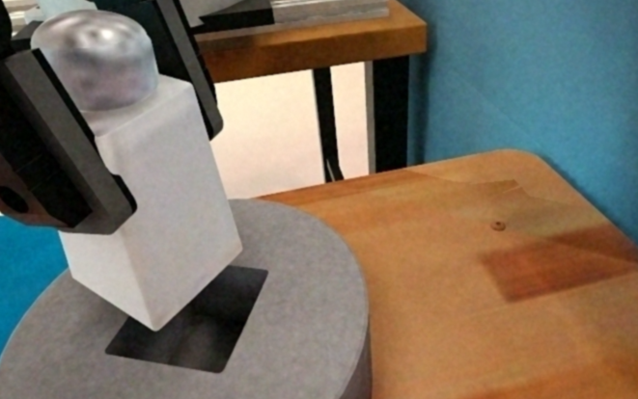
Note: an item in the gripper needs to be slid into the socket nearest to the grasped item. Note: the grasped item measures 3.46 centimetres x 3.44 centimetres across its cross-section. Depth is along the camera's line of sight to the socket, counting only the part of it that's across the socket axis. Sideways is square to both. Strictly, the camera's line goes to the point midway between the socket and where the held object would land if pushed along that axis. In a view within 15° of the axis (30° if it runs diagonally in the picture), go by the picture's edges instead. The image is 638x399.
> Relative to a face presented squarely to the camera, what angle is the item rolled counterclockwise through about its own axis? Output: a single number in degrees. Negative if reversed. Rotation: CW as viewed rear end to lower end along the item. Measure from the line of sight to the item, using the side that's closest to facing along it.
30
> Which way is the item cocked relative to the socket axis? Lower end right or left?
left
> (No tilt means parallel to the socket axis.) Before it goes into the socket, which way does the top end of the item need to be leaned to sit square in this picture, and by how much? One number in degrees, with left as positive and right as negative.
4°
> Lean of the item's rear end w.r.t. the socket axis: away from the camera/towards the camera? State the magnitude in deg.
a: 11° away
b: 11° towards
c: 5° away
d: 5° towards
d
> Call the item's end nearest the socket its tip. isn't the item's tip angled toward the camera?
no
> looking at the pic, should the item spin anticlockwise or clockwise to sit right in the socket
anticlockwise
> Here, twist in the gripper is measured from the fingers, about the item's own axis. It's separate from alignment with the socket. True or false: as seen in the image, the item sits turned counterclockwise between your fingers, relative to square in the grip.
False
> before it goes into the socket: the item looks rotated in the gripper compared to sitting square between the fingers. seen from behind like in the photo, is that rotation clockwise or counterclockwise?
clockwise
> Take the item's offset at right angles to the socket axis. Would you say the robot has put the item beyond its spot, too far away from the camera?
Yes
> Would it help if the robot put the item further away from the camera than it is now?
No
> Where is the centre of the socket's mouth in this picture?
(193, 308)
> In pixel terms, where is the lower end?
(162, 263)
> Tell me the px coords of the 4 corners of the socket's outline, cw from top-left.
(170, 257), (270, 270), (222, 374), (102, 353)
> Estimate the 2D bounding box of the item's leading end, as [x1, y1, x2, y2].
[71, 209, 245, 334]
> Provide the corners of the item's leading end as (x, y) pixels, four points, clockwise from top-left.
(71, 278), (166, 209), (245, 250), (156, 334)
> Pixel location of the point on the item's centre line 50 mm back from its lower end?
(115, 119)
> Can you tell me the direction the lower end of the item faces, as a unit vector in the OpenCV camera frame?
[-0.05, 0.79, 0.61]
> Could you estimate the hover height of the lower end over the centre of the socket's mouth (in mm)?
10.0 mm
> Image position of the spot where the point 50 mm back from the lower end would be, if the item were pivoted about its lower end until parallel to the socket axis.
(94, 116)
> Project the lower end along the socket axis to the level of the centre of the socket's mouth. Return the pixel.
(172, 285)
